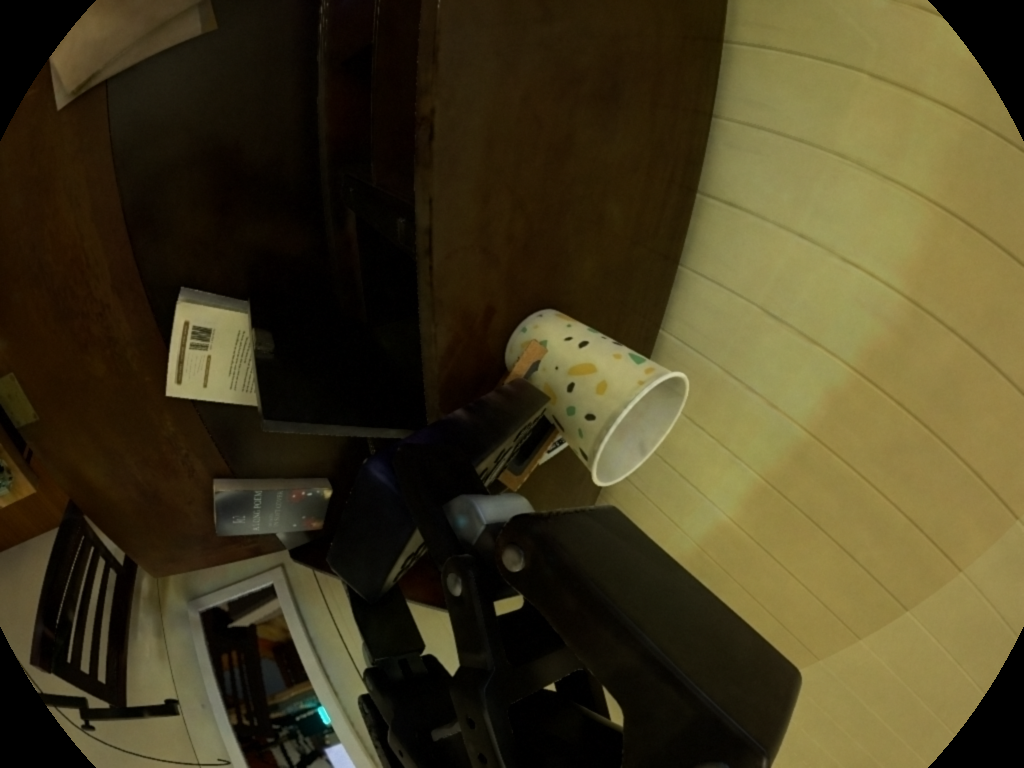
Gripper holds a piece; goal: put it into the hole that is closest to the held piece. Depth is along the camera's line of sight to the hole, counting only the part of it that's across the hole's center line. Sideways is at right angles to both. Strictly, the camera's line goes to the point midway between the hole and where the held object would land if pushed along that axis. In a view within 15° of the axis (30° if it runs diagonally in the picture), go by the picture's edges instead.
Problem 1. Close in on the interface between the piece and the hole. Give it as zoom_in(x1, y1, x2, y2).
zoom_in(230, 220, 600, 590)
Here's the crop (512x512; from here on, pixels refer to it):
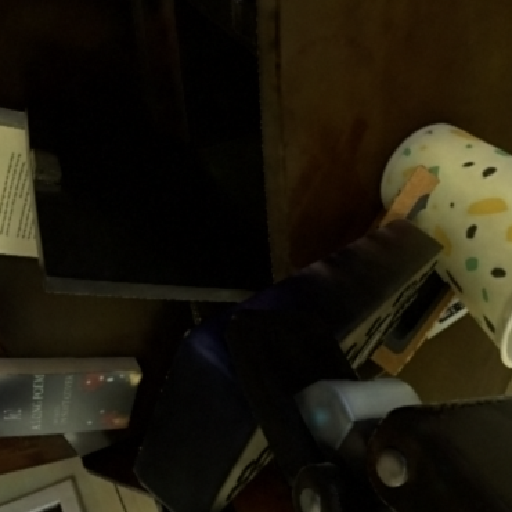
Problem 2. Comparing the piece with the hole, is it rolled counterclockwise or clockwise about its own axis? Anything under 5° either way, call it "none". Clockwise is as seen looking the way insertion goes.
none
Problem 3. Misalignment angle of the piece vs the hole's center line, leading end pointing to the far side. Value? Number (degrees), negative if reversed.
-5.3
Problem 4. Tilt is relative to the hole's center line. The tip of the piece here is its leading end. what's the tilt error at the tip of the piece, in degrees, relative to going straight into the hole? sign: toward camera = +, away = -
+5.3°
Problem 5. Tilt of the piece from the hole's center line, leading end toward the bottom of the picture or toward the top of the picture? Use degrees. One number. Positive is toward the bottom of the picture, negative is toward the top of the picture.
-4.3
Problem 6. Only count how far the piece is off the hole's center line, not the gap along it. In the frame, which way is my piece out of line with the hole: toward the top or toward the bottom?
top
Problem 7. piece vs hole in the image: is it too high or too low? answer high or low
high
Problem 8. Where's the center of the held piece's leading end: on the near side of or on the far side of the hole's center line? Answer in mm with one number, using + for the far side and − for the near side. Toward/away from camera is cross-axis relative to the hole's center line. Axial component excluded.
+2.1
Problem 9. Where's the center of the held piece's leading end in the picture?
x=392, y=280
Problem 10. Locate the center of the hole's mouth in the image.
x=412, y=275
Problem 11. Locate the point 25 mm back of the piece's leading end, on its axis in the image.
x=372, y=297
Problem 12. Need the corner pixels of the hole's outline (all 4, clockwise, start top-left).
x=423, y=204, x=475, y=241, x=401, y=343, x=353, y=306
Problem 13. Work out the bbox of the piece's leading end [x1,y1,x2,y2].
[344, 216, 446, 339]
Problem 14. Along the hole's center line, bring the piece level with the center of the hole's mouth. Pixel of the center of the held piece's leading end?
x=405, y=273
